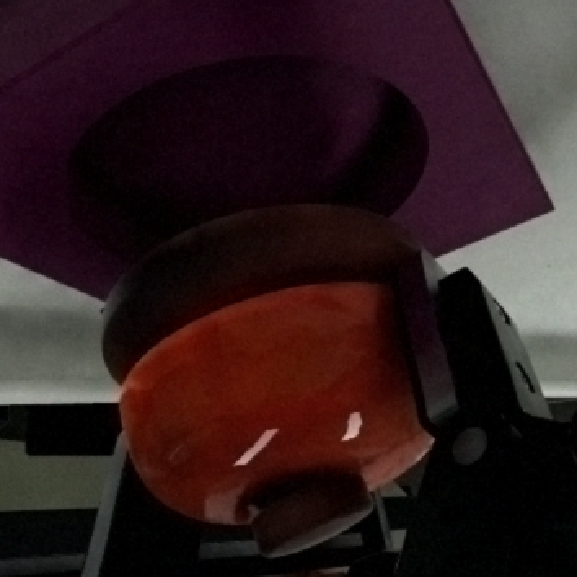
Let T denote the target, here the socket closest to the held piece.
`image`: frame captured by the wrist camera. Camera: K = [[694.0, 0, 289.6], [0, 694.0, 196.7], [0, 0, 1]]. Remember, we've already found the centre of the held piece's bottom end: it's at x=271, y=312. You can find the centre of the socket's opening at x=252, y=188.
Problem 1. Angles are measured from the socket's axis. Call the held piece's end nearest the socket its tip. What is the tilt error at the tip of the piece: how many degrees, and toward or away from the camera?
7° away from the camera
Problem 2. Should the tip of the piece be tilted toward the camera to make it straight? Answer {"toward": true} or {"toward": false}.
{"toward": true}
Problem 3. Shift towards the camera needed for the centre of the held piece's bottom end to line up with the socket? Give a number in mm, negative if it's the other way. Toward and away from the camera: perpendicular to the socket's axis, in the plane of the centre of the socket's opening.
20.4
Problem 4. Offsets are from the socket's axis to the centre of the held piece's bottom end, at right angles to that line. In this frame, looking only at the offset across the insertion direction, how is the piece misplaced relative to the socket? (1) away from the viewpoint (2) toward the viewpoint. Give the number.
1
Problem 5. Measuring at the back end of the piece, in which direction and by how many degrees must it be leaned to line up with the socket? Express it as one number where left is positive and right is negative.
+2°
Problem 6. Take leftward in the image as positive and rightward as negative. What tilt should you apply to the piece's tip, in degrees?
-2°
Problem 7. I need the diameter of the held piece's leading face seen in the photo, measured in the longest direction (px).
335
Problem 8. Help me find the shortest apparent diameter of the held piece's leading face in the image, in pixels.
179
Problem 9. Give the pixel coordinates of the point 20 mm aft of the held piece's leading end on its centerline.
x=289, y=397
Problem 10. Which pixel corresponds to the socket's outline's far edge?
x=266, y=271
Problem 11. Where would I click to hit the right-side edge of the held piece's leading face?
x=430, y=279
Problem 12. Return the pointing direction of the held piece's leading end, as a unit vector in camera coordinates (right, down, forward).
[-0.19, -0.74, 0.65]
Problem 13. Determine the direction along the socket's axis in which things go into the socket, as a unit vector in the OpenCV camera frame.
[-0.17, -0.82, 0.55]
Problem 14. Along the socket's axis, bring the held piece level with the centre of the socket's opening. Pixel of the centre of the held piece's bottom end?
x=258, y=237
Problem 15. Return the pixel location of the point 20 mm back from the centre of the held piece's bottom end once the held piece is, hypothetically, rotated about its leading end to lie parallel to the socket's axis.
x=287, y=402
